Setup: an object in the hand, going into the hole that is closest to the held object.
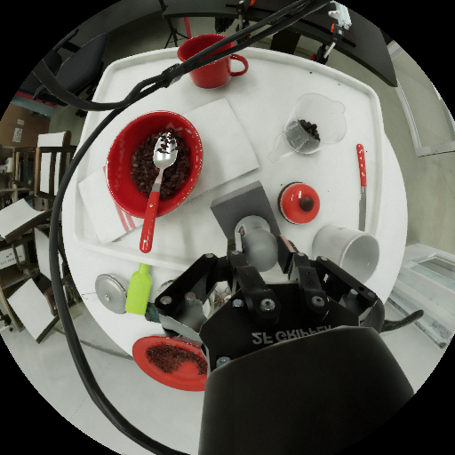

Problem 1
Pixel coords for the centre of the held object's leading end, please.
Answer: (252, 232)
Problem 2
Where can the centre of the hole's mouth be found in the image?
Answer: (252, 231)
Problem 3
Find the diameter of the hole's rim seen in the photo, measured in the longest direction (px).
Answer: 36 px
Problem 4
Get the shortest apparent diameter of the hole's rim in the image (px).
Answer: 31 px
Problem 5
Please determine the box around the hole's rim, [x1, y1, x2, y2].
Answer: [234, 215, 270, 246]
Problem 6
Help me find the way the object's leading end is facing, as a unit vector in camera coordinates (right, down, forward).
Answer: [0.00, -0.31, 0.95]
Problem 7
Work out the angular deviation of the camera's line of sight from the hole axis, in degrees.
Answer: 29°
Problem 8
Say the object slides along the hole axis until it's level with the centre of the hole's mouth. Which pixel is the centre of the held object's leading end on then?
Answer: (252, 230)
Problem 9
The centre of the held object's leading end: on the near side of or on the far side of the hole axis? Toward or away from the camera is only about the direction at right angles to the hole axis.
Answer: Near side
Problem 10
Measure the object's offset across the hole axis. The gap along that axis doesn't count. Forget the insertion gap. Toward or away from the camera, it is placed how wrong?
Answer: Too much toward the camera
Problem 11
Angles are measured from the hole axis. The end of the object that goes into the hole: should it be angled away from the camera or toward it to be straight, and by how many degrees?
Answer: Toward the camera, 9°
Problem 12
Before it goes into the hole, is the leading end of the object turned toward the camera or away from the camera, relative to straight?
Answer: away
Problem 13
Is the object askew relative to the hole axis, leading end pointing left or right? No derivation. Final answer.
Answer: Left
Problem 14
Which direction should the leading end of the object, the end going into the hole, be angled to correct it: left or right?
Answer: right
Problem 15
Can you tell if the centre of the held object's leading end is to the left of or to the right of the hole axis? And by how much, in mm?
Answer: Left, 0.6 mm
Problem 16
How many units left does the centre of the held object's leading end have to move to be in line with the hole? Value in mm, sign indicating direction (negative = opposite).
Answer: -0.6
